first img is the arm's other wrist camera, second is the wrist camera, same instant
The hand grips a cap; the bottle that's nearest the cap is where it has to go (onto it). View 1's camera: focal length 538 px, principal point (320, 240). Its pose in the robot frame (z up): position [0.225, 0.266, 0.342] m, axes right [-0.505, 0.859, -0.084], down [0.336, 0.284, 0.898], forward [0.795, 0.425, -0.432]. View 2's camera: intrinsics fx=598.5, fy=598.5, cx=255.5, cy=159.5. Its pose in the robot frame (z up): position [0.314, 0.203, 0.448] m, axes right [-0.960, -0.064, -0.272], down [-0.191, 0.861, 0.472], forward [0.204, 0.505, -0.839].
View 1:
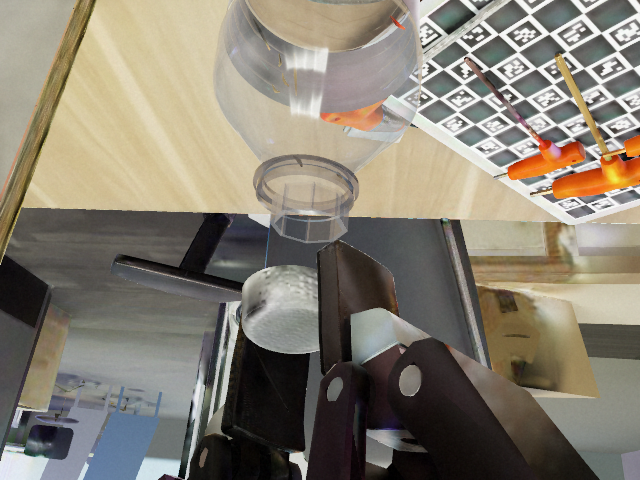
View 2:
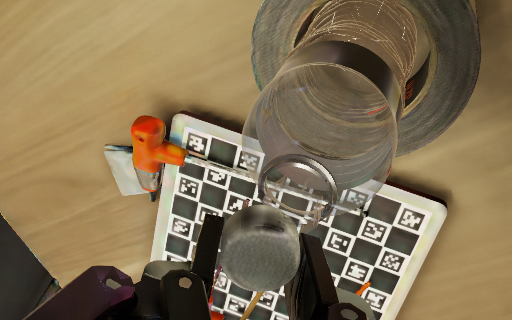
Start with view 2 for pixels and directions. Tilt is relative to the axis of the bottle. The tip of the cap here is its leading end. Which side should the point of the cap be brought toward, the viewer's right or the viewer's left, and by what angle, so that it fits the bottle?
The viewer's right, 14°

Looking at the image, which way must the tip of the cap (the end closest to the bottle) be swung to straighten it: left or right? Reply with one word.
right

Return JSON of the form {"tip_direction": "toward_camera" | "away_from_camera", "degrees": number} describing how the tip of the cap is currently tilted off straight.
{"tip_direction": "away_from_camera", "degrees": 6}
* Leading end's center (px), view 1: (291, 294)
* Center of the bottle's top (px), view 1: (308, 226)
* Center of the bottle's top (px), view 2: (290, 212)
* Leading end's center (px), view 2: (260, 238)
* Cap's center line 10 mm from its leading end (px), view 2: (260, 257)
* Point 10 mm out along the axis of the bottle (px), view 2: (283, 229)
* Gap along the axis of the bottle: 17.9 mm
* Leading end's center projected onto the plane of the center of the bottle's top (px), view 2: (273, 209)
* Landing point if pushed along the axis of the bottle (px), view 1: (298, 234)

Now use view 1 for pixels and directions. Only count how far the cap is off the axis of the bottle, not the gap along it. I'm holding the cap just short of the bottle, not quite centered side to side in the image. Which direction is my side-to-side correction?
Rightward.

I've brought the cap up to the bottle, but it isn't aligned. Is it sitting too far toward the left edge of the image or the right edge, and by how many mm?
The left edge, 2.6 mm
